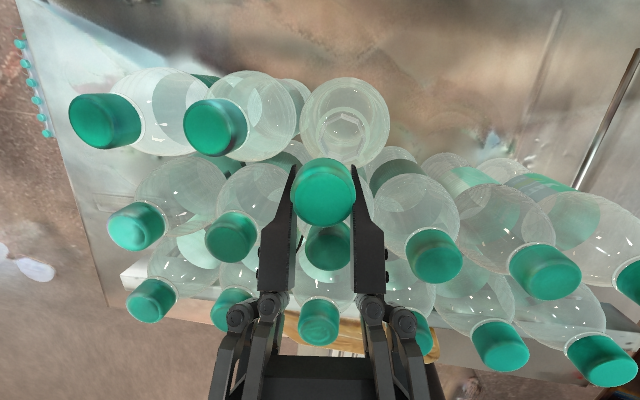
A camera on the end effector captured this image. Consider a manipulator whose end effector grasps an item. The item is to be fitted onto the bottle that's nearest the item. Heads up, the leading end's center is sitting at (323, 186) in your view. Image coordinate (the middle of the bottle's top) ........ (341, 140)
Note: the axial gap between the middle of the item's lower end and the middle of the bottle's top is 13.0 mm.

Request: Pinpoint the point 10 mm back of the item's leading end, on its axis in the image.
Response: (323, 193)
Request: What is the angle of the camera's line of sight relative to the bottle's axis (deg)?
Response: 10
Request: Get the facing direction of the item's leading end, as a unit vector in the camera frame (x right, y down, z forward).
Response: [0.04, -0.39, 0.92]
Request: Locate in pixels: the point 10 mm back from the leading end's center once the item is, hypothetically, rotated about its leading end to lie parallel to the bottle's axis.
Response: (322, 193)
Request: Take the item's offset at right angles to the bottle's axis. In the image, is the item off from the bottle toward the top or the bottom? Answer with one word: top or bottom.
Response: bottom
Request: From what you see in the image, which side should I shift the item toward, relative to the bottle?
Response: The right
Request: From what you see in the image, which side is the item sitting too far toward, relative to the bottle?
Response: The left
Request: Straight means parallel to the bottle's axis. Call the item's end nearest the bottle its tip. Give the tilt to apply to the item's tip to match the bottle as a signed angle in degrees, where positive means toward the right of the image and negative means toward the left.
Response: +3°
